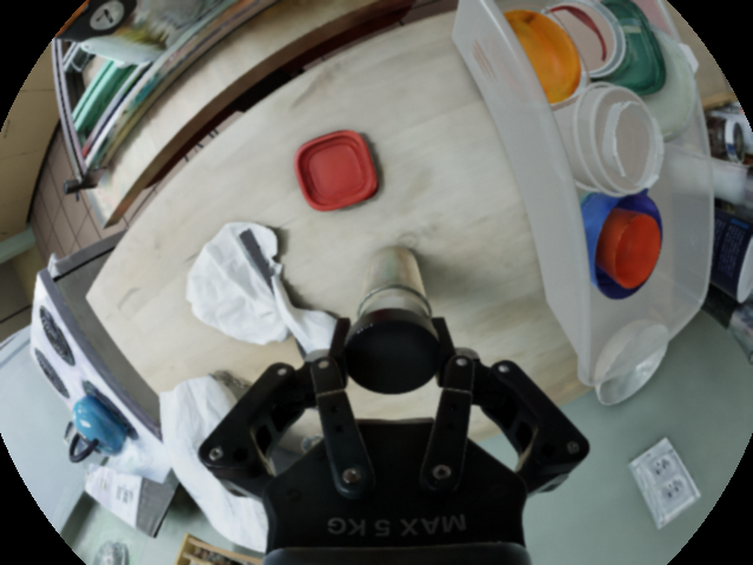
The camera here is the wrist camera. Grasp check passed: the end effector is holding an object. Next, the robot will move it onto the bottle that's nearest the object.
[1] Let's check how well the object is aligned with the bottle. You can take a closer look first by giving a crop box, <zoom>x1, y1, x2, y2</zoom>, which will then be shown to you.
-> <zoom>350, 240, 500, 390</zoom>
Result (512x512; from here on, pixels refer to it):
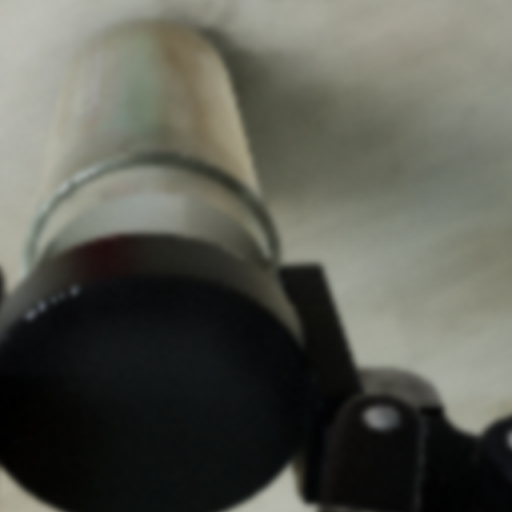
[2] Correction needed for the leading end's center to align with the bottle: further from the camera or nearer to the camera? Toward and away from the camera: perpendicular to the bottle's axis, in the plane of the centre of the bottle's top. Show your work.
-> Leading end at (145, 369), bottle at (152, 301)
Gap along the axis ≈ 28.0 mm
Pushed straight on, it lands at (143, 274)
Its miss has a component of 27.8 px nearer to the camera
Scale that way ≈ 4.63 px/mm
Offset = 27.8 / 4.63 = 6.0 mm
So: Further
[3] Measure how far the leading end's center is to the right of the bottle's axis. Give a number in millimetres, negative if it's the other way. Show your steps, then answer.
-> Leading end at (145, 369), bottle at (152, 301)
Gap along the axis ≈ 28.0 mm
Pushed straight on, it lands at (143, 274)
Its miss has a component of 8.3 px to the left
Scale that way ≈ 5.49 px/mm
Offset = 8.3 / 5.49 = 1.5 mm
So: -1.5
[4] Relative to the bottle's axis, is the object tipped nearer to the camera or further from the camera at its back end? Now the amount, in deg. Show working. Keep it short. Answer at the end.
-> If it were straight, the object would be seen about 38° from end-on
It's seen about 38° from end-on
Its back end leans 38 - 38 = 0°
So: 0 deg
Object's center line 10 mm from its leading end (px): (146, 411)
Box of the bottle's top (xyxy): [31, 192, 273, 396]
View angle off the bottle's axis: 34 deg
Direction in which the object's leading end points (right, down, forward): [0.03, -0.42, 0.91]
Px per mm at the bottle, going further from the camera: 4.5
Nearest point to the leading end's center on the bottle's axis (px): (155, 399)
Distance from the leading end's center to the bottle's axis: 6.2 mm
